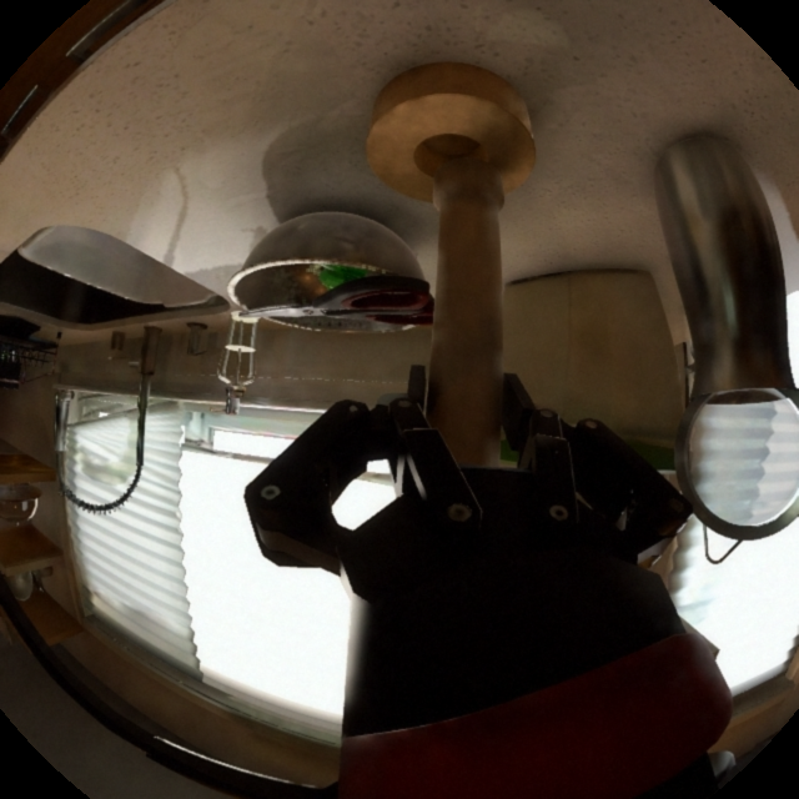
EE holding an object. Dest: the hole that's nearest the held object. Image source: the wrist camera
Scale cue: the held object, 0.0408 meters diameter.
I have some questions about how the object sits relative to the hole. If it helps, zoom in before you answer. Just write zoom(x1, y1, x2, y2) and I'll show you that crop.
zoom(270, 110, 620, 460)
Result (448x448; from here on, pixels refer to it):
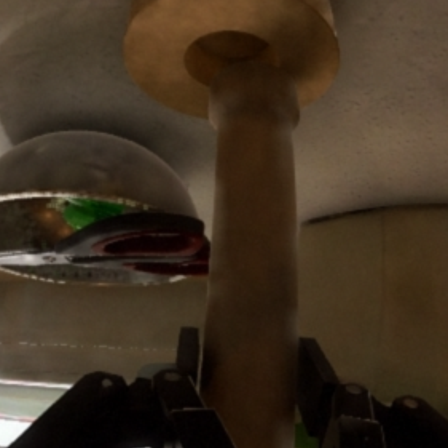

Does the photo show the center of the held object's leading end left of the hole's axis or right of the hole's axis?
Right

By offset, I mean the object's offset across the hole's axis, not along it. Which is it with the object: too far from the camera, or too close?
Too far from the camera, 11.0 mm.

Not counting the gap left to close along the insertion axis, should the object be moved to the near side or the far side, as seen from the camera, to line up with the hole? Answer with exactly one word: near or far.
near

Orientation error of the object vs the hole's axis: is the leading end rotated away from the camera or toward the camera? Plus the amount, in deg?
0 degrees
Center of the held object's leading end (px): [253, 87]
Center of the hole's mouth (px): [231, 62]
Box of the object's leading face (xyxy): [210, 59, 296, 111]
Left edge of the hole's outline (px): [183, 63]
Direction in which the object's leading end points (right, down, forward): [0.07, -1.00, 0.07]
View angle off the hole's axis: 46 degrees
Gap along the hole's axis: 5.7 mm
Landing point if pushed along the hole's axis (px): [253, 78]
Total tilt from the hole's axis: 0 degrees
